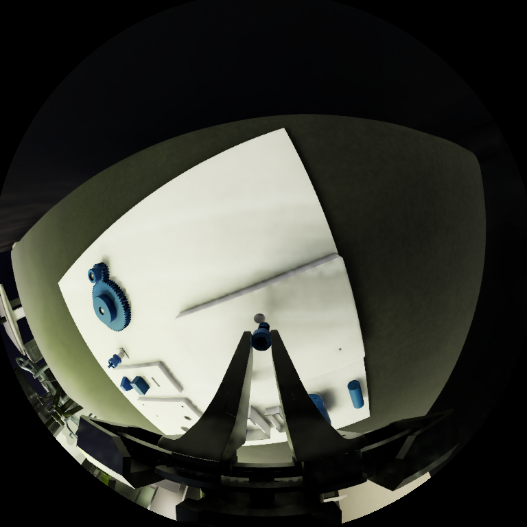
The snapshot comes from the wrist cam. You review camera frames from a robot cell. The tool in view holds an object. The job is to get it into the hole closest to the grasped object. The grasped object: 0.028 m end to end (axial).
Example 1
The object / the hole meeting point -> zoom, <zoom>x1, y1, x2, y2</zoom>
<zoom>210, 290, 310, 390</zoom>
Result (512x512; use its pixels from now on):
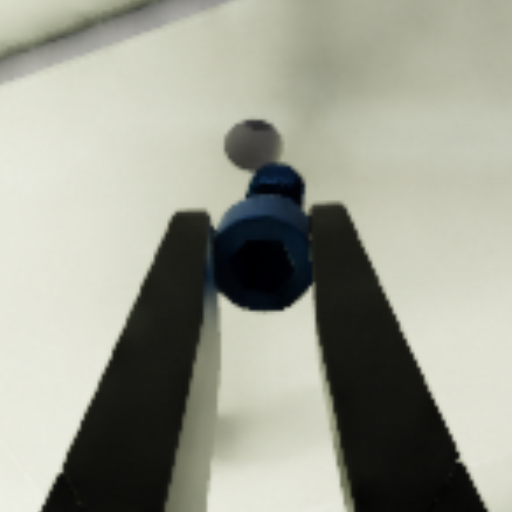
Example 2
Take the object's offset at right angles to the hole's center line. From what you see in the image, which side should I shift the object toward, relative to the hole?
The left
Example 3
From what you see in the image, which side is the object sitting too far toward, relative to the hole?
The right
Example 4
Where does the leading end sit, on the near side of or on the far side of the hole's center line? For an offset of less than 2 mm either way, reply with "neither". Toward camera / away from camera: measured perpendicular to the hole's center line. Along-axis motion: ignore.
neither
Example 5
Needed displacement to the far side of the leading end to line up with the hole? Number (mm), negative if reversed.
-1
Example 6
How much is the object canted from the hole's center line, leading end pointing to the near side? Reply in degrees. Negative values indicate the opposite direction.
-12
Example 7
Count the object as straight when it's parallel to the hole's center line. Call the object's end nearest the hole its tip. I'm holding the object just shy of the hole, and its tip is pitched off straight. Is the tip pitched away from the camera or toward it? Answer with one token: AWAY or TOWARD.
AWAY
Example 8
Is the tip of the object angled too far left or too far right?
Too far right
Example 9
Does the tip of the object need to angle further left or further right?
Further left
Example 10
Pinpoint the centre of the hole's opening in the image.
x=254, y=146
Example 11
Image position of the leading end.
x=277, y=188
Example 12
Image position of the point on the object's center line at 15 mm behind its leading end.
x=269, y=225
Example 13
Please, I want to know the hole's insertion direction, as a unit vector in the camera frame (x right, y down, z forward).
[0.05, -0.20, 0.98]
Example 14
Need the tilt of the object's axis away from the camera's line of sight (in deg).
19
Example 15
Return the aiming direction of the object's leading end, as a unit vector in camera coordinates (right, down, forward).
[0.07, 0.01, 1.00]
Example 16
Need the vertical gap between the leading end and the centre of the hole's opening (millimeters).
10
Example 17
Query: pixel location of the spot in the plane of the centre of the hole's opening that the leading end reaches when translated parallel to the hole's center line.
x=280, y=155
